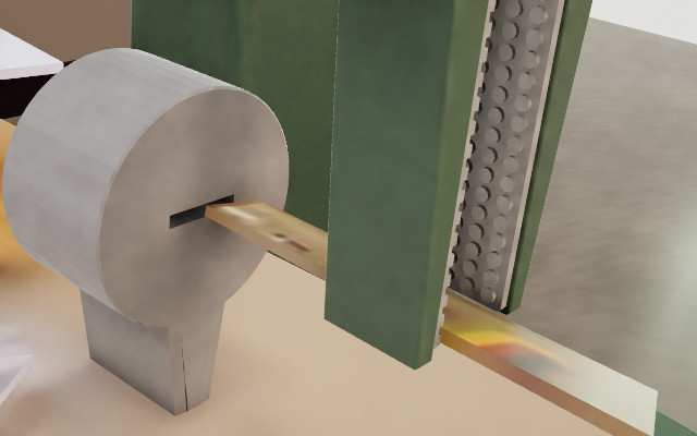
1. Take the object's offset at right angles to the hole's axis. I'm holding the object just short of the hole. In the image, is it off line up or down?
up
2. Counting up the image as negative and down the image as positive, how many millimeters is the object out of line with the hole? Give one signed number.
-4 mm
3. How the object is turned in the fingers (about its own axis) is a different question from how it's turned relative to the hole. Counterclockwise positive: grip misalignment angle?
-13.3°
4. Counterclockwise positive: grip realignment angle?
+13.3°
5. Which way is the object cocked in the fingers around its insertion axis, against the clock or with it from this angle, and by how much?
With the clock, 13.3°
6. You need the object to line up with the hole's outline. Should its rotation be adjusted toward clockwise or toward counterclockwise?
It should be adjusted toward counterclockwise.
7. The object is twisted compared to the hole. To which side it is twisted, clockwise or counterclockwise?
Clockwise
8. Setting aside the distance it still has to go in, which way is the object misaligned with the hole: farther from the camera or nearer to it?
Farther
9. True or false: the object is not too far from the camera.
False
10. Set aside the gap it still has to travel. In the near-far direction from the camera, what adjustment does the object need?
Move it nearer the camera.
